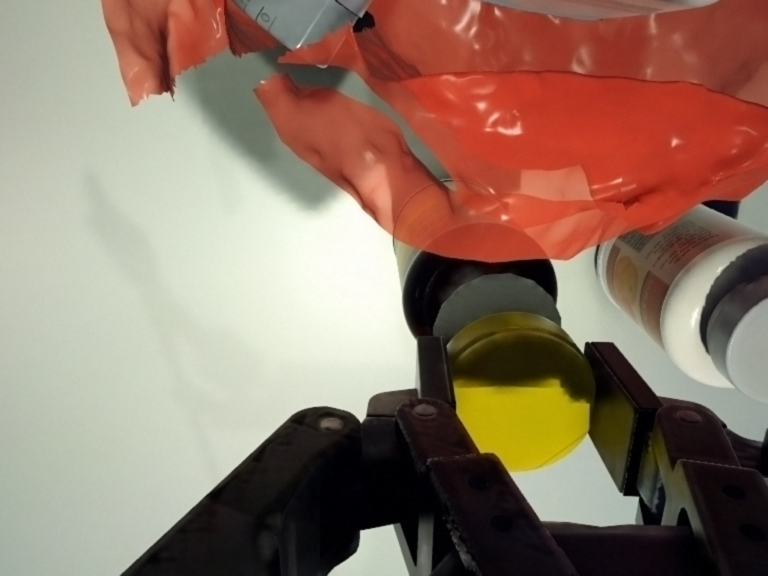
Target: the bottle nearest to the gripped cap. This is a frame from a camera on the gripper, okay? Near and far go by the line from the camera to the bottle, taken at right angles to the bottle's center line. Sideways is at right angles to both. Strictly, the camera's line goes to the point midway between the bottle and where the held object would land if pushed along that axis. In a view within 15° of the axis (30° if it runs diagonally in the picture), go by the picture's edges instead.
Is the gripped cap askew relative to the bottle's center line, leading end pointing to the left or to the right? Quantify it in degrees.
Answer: right, 3°

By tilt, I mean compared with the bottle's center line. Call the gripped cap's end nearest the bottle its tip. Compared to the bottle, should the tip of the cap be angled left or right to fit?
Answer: Left.

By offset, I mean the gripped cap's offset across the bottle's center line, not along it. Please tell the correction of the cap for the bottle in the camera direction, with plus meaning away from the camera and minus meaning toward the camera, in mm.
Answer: -9 mm

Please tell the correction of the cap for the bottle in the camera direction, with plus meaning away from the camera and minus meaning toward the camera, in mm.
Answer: -9 mm

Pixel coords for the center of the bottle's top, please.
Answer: (497, 334)

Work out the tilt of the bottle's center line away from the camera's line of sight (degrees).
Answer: 27°

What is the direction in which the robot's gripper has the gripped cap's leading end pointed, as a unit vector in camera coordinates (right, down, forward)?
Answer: [0.02, -0.35, 0.94]

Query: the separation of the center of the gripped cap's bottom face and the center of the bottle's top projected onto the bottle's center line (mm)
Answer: 8 mm

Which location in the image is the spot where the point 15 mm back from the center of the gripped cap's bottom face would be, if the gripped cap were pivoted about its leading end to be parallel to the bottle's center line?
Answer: (522, 408)

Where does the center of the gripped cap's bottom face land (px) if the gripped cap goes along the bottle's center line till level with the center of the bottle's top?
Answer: (502, 365)
